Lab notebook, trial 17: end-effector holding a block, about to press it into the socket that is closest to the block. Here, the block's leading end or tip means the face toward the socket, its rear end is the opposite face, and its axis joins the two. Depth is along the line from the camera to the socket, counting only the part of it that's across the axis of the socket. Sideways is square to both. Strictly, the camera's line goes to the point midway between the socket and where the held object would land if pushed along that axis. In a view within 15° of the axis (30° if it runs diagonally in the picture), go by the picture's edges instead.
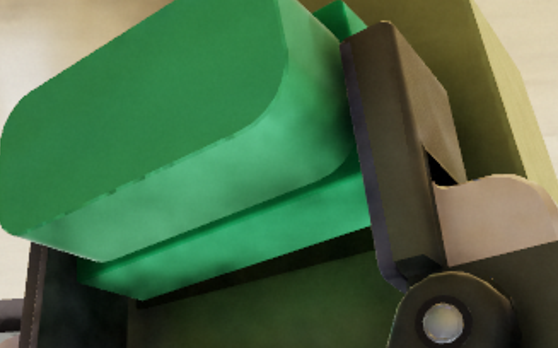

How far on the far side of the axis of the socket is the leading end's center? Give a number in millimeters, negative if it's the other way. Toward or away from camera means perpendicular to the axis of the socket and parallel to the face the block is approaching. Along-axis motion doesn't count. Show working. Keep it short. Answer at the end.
Leading end at (256, 183), socket at (255, 198)
Gap along the axis ≈ 4.4 mm
Pushed straight in, it lands at (268, 190)
Its miss has a component of 6.7 px towards the camera
Scale that way ≈ 4.04 px/mm
Offset = 6.7 / 4.04 = 1.7 mm
So: -1.7
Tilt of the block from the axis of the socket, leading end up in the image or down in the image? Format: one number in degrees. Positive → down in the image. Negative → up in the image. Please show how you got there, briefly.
Leading end at (256, 183)
30 mm back along its center line: (154, 128)
If it were straight, that would be at (157, 126)
The difference has a component of 3.6 px down in the image
At about 6.08 px/mm, that's 3.6 / 6.08 = 0.6 mm
Its rear end leans asin(0.6 / 30) = 1° that way, so its leading end points up in the image
So: -1
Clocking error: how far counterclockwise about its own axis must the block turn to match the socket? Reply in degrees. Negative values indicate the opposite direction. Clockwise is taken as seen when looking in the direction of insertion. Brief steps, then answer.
Across its leading end, its midline runs from (245, 115) to (268, 259)
Matched to the socket, that would run from (248, 114) to (265, 260)
So it's rolled about 2° counterclockwise
So: -2
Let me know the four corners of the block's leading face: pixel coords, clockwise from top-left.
(132, 169), (389, 46), (436, 204), (140, 301)
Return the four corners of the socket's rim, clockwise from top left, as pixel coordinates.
(133, 174), (394, 69), (434, 235), (135, 311)
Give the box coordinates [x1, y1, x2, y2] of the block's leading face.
[132, 46, 436, 301]
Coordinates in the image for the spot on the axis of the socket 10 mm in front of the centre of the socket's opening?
(227, 183)
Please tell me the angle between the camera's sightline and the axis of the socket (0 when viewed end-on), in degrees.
38°
